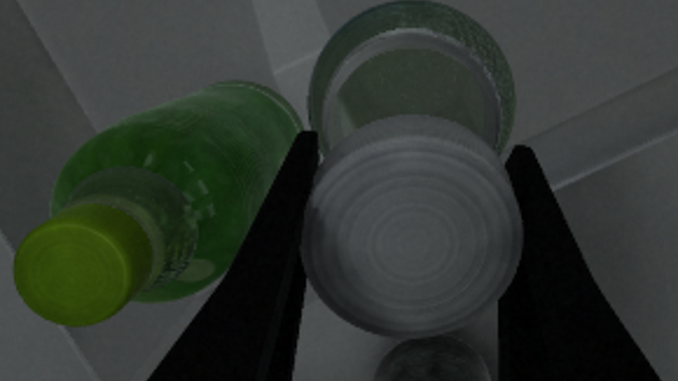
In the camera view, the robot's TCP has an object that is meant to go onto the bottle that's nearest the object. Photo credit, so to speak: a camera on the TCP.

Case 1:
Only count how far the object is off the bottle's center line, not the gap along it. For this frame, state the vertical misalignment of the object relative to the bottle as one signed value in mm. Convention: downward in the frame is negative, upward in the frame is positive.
-14.3 mm
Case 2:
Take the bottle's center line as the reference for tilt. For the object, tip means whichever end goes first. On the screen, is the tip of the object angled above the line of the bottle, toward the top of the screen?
Yes
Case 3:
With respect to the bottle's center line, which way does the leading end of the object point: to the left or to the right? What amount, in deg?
0.9 deg left
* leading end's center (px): (412, 212)
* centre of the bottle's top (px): (412, 132)
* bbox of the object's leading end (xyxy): [308, 114, 514, 301]
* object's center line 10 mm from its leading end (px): (413, 237)
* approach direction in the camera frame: [-0.07, -0.16, 0.98]
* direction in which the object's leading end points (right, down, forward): [-0.09, -0.29, 0.95]
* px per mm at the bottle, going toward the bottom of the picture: 4.8
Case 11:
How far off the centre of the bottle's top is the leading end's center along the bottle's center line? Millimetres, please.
Can't tell exactly from nearly end-on: roughly 0 to 13 mm. A look from the side would settle it.
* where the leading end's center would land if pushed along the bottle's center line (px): (412, 199)
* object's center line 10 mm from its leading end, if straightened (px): (412, 231)
